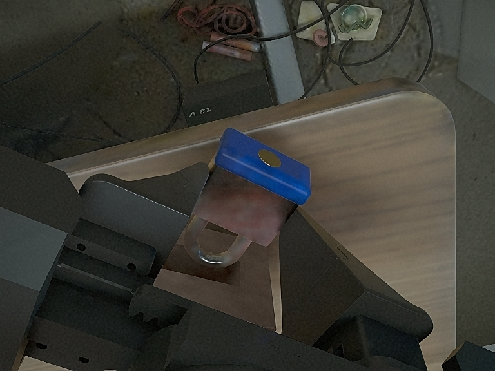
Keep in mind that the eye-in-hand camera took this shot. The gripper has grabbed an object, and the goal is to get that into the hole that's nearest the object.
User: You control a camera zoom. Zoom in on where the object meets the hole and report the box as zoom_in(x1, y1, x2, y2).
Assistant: zoom_in(80, 131, 320, 371)
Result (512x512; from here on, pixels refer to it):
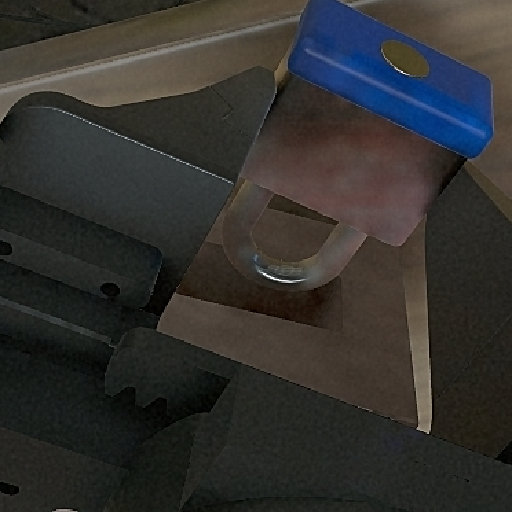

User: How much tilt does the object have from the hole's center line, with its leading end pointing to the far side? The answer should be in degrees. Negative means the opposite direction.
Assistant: 5

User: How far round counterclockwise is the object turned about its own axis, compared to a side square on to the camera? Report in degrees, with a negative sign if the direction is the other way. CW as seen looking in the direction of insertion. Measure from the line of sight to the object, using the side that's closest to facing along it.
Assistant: 14

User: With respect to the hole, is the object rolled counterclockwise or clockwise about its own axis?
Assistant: clockwise

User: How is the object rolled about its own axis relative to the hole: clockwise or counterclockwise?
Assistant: clockwise

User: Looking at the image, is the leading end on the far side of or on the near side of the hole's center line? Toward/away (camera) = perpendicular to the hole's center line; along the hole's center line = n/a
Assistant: near side

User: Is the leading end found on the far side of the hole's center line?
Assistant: no

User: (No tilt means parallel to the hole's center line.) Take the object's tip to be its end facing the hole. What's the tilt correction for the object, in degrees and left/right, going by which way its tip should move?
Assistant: 9° right

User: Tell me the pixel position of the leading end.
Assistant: [259, 280]

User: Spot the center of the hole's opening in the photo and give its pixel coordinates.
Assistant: [261, 283]

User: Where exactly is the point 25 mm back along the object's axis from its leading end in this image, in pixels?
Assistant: [305, 210]

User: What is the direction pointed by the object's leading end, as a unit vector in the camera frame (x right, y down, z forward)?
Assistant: [-0.46, 0.71, 0.54]

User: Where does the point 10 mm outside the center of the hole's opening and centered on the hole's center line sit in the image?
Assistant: [272, 252]

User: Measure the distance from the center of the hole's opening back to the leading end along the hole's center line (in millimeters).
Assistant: 4.9

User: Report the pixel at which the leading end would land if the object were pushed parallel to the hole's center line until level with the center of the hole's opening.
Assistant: [253, 295]

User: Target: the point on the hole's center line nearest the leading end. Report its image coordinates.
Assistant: [266, 268]

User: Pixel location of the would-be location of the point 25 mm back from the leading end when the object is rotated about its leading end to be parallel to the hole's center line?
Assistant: [291, 198]
